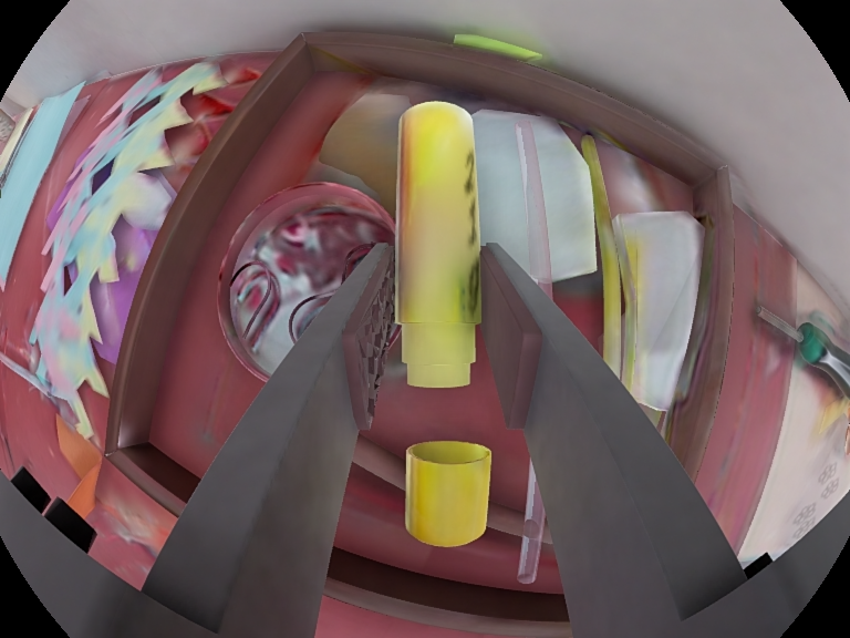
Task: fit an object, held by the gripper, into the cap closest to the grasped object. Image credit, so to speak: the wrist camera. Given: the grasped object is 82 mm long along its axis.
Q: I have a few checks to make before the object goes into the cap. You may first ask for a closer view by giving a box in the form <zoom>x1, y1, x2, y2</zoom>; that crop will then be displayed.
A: <zoom>150, 120, 560, 530</zoom>
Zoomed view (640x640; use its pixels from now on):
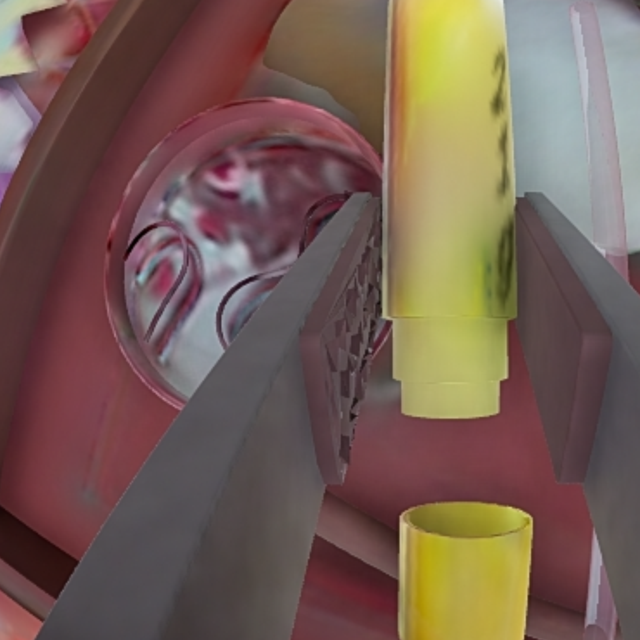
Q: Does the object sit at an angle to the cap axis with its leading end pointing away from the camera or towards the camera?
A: away
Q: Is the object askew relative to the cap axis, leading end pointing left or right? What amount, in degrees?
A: 1° right
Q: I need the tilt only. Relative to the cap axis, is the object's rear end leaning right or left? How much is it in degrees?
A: 1° left
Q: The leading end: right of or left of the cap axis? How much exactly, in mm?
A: 3.5 mm left
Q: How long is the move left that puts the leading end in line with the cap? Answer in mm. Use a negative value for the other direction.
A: -3.5
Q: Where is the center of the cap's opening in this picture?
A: [466, 518]
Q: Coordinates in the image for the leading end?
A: [450, 411]
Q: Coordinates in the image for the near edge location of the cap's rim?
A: [467, 537]
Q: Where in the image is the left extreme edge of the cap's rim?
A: [408, 516]
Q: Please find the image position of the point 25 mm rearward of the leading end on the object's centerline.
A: [449, 270]
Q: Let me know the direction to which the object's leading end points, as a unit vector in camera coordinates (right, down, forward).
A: [0.00, 1.00, -0.06]
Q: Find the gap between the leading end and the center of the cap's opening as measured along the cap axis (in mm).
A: 20.0
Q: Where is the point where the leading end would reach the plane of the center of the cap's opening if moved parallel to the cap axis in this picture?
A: [447, 519]
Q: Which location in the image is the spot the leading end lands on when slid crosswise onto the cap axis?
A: [469, 411]
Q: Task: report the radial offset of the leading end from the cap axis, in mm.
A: 3.6
